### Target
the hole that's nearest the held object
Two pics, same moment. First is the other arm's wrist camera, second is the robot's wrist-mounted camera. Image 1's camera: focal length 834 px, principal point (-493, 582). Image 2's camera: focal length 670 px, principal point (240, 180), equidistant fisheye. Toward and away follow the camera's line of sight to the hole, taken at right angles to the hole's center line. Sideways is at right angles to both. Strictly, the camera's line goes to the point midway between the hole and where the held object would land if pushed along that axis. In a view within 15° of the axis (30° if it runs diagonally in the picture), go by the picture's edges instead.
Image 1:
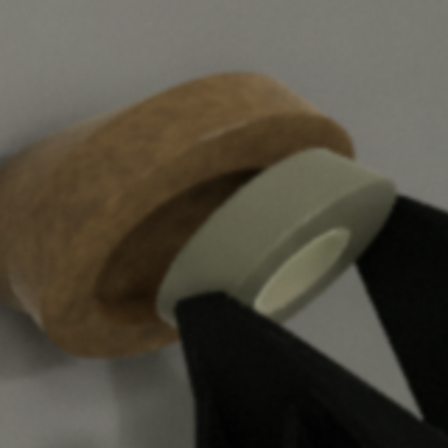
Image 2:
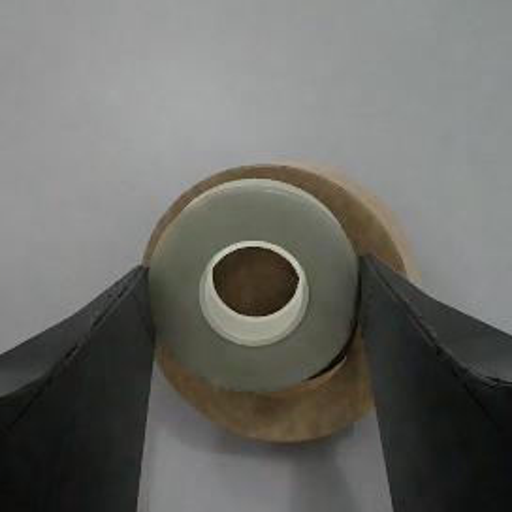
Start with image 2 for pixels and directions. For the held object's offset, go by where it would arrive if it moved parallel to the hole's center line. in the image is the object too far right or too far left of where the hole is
too far right

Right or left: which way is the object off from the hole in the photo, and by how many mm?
Right, 1.3 mm

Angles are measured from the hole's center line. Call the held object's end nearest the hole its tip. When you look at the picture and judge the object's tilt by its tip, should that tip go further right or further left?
The tip should go further right.

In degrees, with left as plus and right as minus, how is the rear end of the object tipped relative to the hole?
-17°

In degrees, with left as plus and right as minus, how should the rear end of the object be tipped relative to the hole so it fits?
+17°

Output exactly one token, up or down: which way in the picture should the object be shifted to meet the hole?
down
